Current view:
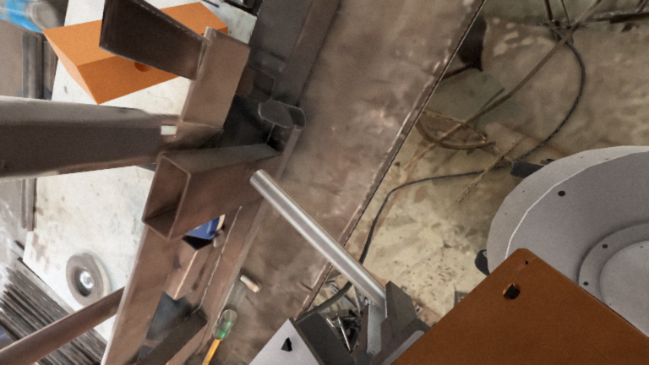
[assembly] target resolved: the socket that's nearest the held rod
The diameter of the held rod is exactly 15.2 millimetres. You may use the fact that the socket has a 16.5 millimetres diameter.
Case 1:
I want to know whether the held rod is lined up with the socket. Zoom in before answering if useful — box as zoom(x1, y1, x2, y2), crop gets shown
zoom(50, 10, 340, 300)
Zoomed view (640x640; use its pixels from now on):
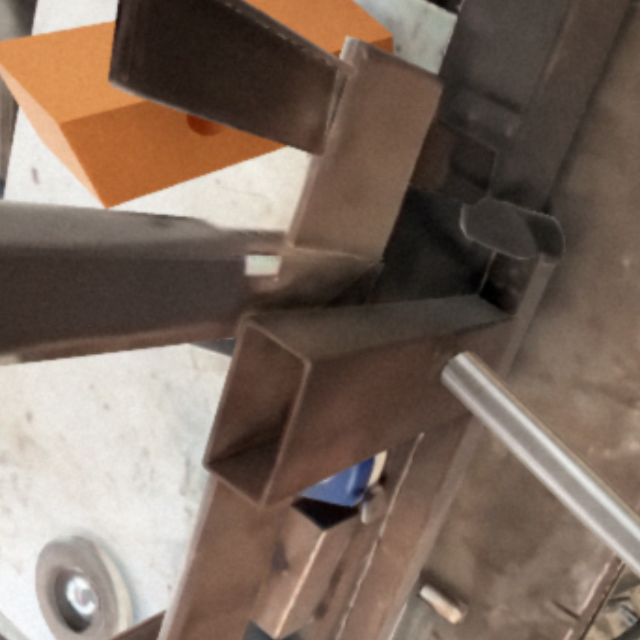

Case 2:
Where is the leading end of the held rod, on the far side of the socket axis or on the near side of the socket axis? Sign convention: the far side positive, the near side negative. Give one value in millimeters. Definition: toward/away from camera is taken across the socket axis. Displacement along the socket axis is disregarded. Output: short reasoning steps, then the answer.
Leading end at [457, 366], socket at [209, 116]
Gap along the axis ≈ 140.1 mm
Pushed straight in, it lands at [215, 130]
Its miss has a component of 14.0 px to the far side
Scale that way ≈ 2.39 px/mm
Offset = 14.0 / 2.39 = 5.9 mm
Final answer: 5.9

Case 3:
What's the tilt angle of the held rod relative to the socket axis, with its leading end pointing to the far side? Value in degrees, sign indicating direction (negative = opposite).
11

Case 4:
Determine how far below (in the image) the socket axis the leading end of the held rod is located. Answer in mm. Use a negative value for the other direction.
2.5
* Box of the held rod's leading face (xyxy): [439, 350, 474, 383]
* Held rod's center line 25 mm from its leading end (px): [502, 411]
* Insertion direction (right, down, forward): [-0.72, -0.67, 0.15]
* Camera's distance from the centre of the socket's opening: 28.9 cm
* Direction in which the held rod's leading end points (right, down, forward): [-0.71, -0.62, 0.33]
